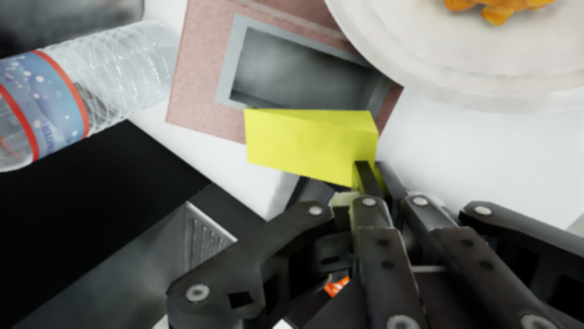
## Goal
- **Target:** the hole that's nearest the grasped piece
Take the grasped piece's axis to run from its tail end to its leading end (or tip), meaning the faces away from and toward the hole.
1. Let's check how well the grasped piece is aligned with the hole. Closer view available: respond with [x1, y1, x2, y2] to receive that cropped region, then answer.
[120, 0, 430, 310]
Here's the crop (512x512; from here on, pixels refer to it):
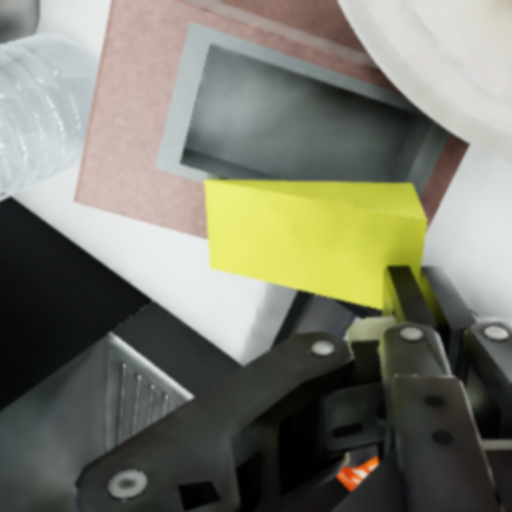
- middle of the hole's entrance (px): (304, 142)
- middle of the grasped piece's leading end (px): (307, 227)
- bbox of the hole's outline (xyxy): [178, 42, 433, 226]
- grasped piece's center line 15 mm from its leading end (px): (307, 249)
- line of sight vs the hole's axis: 17.7 degrees
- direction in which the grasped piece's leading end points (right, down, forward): [0.02, -0.48, 0.87]
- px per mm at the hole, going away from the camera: 3.3
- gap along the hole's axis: 6 mm
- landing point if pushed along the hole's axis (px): (305, 219)
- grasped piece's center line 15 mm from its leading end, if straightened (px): (310, 249)
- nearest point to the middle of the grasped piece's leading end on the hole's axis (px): (306, 148)
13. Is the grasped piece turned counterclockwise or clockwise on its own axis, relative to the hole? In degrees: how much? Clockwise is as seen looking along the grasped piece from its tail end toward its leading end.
counterclockwise, 18.0 degrees
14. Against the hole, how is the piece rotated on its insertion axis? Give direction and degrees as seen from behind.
Anticlockwise 18.0°
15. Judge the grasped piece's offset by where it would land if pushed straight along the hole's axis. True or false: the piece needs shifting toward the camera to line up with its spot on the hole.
True
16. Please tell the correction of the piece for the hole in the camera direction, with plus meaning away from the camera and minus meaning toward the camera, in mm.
-24 mm
